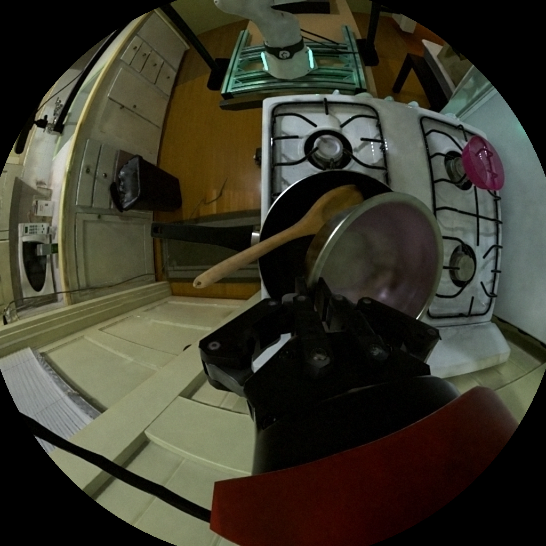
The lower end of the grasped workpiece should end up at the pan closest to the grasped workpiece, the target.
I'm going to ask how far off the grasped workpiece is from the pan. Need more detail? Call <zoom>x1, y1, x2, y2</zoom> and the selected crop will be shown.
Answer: <zoom>190, 30, 510, 350</zoom>
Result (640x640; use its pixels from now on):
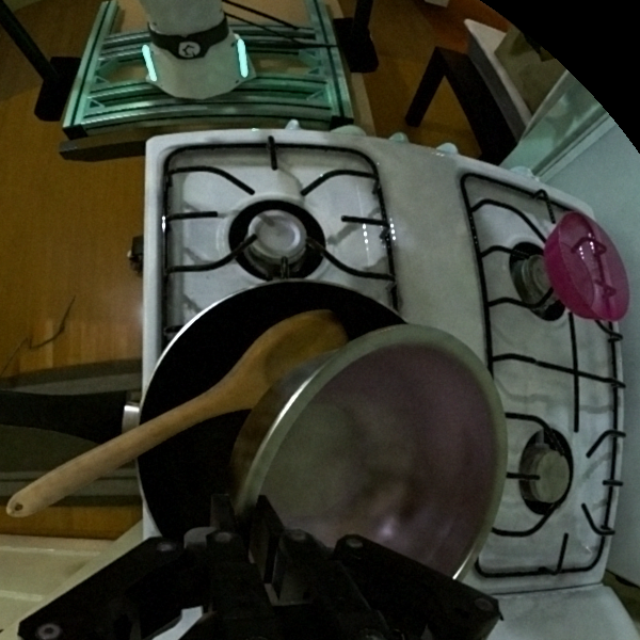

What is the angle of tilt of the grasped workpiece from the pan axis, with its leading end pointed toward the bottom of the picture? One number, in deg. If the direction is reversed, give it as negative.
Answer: -12

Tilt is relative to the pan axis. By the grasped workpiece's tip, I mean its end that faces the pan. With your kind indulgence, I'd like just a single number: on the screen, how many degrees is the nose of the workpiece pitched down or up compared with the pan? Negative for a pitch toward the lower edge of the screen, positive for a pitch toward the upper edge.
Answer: +12°

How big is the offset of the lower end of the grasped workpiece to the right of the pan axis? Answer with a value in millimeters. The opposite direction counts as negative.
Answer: -3

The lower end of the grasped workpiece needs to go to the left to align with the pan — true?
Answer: no

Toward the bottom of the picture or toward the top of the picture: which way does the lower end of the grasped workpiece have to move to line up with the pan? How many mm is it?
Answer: 4 mm up

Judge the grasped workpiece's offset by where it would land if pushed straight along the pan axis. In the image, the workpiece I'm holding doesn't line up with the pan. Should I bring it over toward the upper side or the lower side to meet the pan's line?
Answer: upper

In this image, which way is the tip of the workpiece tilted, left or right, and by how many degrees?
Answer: Left, 22 degrees

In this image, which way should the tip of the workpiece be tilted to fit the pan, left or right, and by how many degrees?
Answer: Right, 22 degrees
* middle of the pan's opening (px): (310, 452)
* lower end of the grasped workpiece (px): (314, 461)
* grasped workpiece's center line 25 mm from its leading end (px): (334, 474)
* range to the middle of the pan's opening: 30.1 cm
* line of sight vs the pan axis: 10°
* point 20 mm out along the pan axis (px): (314, 454)
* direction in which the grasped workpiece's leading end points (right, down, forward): [-0.18, -0.35, 0.92]

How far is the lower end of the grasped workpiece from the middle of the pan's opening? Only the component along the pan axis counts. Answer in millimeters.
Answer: Hard to tell from nearly end-on: roughly 25 to 56 mm. A look from the side would help.
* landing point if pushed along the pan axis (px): (306, 457)
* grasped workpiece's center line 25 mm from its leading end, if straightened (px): (320, 465)
